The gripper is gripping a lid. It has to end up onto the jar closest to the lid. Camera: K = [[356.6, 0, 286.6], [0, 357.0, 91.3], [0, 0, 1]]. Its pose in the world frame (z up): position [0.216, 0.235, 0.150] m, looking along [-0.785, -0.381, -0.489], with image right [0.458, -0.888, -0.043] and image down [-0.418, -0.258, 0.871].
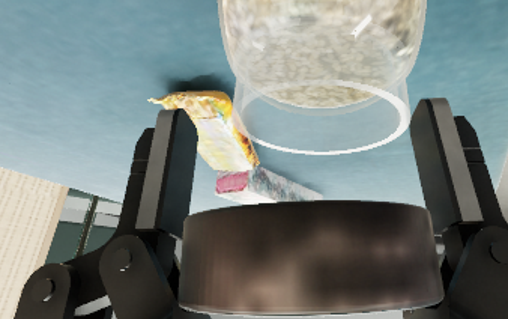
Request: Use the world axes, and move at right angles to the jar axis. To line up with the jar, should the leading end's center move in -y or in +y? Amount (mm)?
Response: 8.1 mm -y
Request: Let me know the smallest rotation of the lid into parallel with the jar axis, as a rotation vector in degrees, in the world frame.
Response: [-5, 1, 0]
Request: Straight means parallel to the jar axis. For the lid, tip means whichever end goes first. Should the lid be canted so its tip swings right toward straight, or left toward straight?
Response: Right
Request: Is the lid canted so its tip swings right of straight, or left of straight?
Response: Left
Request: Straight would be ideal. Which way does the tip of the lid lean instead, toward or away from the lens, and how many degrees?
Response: Toward the lens, 4°
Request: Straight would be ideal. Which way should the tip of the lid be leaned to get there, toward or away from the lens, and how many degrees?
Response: Away from the lens, 4°
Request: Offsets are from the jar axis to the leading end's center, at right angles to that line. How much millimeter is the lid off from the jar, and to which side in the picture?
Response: 3.9 mm to the left
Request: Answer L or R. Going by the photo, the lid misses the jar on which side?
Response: L
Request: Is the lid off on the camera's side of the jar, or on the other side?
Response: the camera's side
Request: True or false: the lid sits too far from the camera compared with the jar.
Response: False
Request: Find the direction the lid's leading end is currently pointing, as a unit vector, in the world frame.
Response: [0.03, 0.09, -1.00]
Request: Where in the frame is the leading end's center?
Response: (305, 218)
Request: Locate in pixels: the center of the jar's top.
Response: (319, 124)
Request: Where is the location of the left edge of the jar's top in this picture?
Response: (232, 123)
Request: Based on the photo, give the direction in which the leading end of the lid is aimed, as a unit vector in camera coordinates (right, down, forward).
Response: [-0.03, -0.90, 0.43]
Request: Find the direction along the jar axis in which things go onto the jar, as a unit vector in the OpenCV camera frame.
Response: [0.04, -0.87, 0.49]
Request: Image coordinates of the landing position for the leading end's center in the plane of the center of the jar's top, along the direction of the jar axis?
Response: (307, 112)
